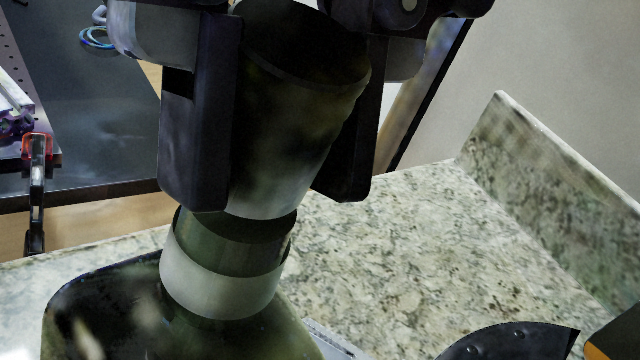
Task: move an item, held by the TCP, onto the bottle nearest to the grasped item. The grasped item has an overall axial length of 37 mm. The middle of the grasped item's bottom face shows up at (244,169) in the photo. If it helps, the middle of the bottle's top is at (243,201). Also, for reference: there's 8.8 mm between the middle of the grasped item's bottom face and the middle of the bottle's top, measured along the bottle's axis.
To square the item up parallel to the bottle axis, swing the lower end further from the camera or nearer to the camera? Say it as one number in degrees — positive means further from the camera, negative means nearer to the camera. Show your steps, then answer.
Lower end at (244,169)
30 mm back along its center line: (289,67)
If it were straight, that would be at (279,60)
The difference has a component of 2.9 px nearer to the camera
At about 2.35 px/mm, that's 2.9 / 2.35 = 1.2 mm
Its rear end leans asin(1.2 / 30) = 2° that way, so its lower end points further from the camera
Answer: -2
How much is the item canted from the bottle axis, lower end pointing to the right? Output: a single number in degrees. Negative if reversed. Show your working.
Lower end at (244,169)
30 mm back along its center line: (289,67)
If it were straight, that would be at (279,60)
The difference has a component of 11.9 px to the right
At about 4.92 px/mm, that's 11.9 / 4.92 = 2.4 mm
Its rear end leans asin(2.4 / 30) = 5° that way, so its lower end points to the left
Answer: -5
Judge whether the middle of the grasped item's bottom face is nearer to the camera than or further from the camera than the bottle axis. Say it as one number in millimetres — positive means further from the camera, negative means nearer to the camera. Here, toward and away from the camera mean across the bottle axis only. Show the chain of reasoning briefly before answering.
Lower end at (244,169), bottle at (243,201)
Gap along the axis ≈ 8.8 mm
Pushed straight on, it lands at (236,195)
Its miss has a component of 3.4 px further from the camera
Scale that way ≈ 2.74 px/mm
Offset = 3.4 / 2.74 = 1.2 mm
Answer: 1.2
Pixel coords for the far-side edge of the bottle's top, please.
(253,167)
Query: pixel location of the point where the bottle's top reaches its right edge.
(297,218)
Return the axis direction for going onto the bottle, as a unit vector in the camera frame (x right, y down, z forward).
[-0.31, 0.73, 0.61]
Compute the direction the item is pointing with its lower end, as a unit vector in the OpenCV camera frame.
[-0.38, 0.68, 0.63]
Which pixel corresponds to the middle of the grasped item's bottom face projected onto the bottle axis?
(251,174)
